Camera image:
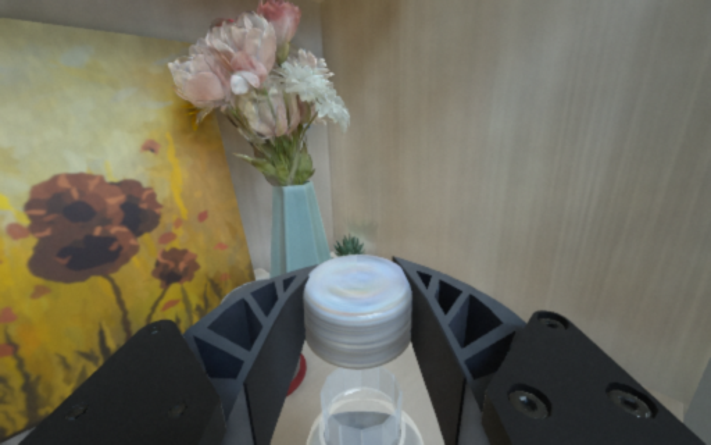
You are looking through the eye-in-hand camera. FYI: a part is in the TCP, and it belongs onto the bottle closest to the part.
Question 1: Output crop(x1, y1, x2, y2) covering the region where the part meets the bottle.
crop(230, 195, 480, 445)
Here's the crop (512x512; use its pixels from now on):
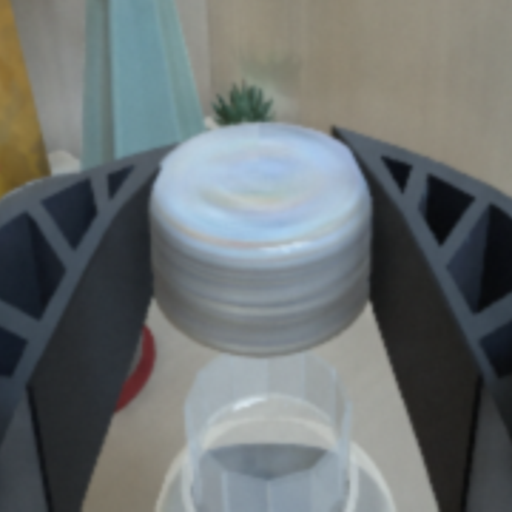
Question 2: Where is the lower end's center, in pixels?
[262, 267]
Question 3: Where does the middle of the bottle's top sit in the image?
[267, 404]
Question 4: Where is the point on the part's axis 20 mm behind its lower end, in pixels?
[260, 176]
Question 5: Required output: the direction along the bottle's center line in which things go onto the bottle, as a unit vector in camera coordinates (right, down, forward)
[0.04, 0.95, 0.32]
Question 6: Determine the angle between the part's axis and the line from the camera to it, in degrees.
48 degrees
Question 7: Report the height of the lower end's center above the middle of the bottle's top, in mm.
36.8 mm
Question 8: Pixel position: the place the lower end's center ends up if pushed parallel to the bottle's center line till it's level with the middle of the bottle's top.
[267, 415]
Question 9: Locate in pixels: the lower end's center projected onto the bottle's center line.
[261, 257]
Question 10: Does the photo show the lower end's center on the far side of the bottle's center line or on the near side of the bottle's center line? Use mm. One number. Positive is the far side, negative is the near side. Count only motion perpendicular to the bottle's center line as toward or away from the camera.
-2.7
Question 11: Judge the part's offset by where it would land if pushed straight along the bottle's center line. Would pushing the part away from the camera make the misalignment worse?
No
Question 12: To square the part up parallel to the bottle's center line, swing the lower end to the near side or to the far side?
near side
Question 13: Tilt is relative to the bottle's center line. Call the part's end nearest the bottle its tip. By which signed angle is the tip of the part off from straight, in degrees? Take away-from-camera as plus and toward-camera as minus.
+4°
